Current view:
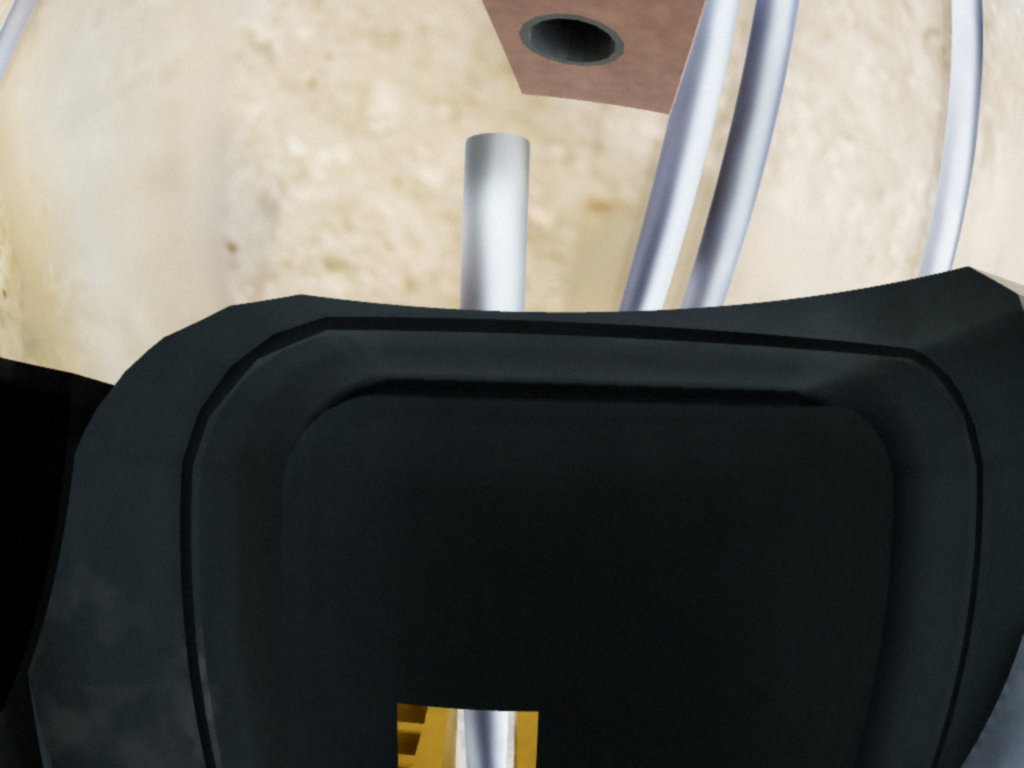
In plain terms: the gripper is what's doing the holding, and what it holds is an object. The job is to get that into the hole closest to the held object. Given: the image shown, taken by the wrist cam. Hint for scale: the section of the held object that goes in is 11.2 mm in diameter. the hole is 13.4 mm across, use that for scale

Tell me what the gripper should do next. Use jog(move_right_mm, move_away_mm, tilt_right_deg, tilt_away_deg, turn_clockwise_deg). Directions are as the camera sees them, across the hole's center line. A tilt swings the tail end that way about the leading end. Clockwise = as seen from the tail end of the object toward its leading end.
jog(8.8, -14.7, -8, -1, 0)
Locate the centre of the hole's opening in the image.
(571, 41)
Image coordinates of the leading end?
(497, 142)
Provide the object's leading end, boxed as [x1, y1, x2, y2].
[465, 132, 530, 151]
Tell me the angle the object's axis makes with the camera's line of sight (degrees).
72.8°
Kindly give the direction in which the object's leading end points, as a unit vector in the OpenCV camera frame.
[0.03, -0.98, -0.20]
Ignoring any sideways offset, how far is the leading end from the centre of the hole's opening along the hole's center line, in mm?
14.8 mm
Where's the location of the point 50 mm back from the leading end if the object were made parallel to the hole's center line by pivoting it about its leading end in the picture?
(452, 418)
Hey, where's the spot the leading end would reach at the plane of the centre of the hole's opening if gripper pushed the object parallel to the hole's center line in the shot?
(511, 70)
